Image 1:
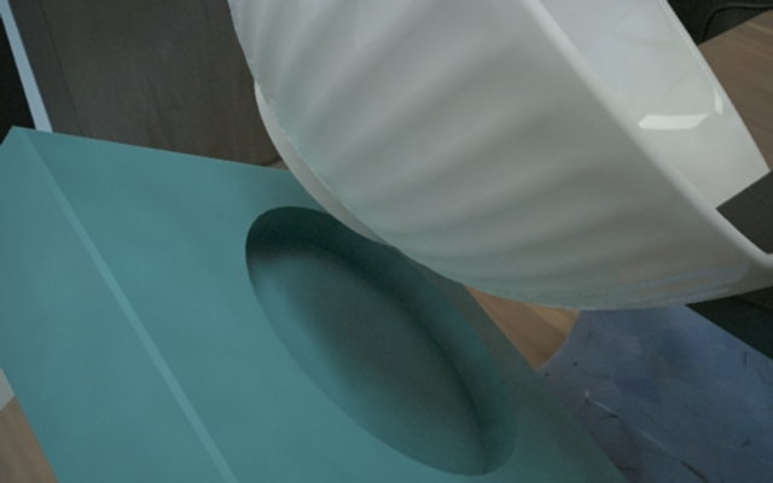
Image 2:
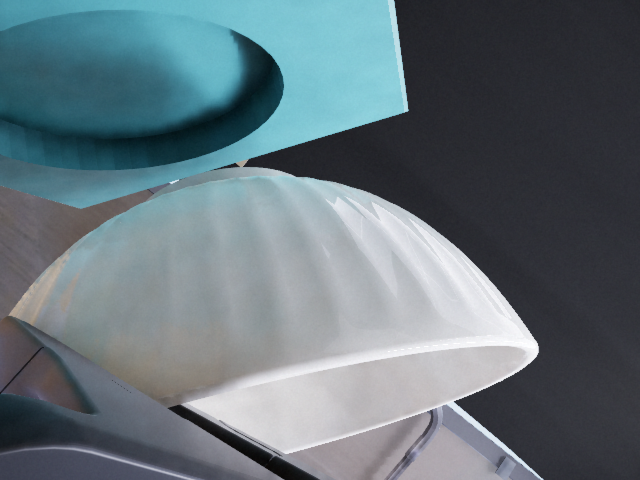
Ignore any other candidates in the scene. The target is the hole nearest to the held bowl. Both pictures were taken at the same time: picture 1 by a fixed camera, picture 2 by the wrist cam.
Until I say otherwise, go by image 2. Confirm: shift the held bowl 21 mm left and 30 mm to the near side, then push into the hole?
No. Swing the held bowl's rear end 15 degrees to the far side, pivoting on its leading end. Then make that move, and push it straight in.
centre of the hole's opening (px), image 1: (390, 326)
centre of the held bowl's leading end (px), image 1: (352, 141)
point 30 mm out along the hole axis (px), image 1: (475, 237)
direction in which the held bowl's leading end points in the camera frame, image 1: [-0.70, 0.49, 0.51]
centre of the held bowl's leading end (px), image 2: (227, 220)
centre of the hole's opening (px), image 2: (131, 111)
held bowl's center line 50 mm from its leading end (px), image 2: (258, 379)
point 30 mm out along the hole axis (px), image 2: (149, 223)
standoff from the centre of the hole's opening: 25 mm
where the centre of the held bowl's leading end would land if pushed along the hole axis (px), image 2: (213, 146)
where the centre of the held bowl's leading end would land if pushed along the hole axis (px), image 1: (290, 217)

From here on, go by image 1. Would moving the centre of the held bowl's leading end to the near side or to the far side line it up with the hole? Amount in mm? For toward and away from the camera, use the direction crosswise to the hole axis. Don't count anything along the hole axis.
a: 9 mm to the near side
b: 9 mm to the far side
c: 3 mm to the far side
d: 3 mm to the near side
a

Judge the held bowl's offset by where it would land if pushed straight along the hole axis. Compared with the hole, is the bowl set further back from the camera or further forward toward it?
Further back
